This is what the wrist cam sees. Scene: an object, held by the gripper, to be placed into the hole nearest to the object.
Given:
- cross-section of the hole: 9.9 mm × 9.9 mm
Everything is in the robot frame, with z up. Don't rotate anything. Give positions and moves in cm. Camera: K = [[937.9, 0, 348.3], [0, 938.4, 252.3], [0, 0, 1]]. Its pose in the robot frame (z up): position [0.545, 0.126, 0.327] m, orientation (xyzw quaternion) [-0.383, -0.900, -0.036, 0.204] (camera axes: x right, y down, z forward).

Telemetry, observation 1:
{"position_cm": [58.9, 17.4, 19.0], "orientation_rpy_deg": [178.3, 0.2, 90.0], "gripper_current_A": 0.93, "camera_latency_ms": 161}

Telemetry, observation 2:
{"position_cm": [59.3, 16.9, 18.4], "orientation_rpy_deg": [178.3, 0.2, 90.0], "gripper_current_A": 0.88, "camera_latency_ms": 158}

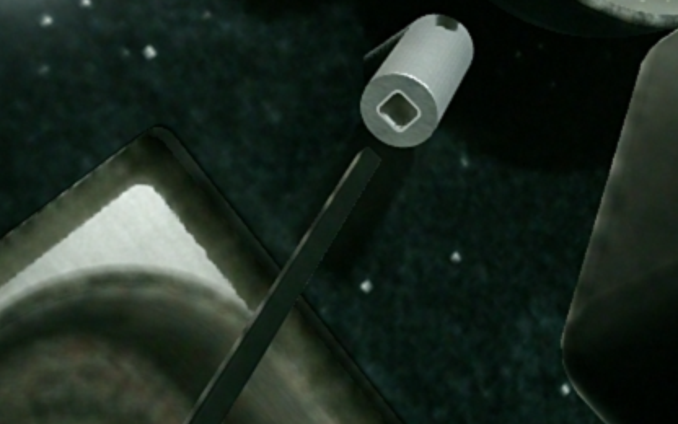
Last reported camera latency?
158 ms

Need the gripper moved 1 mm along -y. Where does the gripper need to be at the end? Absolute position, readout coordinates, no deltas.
[59.3, 16.8, 18.4]

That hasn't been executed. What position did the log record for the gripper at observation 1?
[58.9, 17.4, 19.0]

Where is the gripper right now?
[59.3, 16.9, 18.4]
